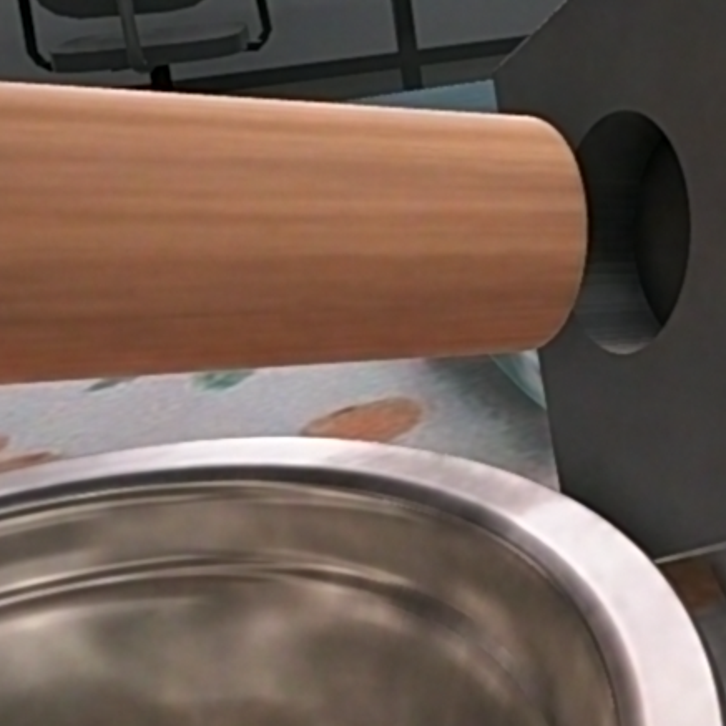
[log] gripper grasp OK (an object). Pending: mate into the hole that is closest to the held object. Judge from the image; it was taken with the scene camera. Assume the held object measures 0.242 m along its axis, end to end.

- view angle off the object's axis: 62°
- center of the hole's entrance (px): (619, 231)
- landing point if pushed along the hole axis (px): (598, 233)
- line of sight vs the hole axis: 57°
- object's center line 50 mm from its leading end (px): (26, 236)
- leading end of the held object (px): (532, 233)

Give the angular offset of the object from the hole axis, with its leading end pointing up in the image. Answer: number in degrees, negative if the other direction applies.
0

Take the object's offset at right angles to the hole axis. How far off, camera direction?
5 mm too far from the camera.

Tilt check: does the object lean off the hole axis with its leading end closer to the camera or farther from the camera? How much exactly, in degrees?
closer, 1°
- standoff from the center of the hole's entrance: 9 mm
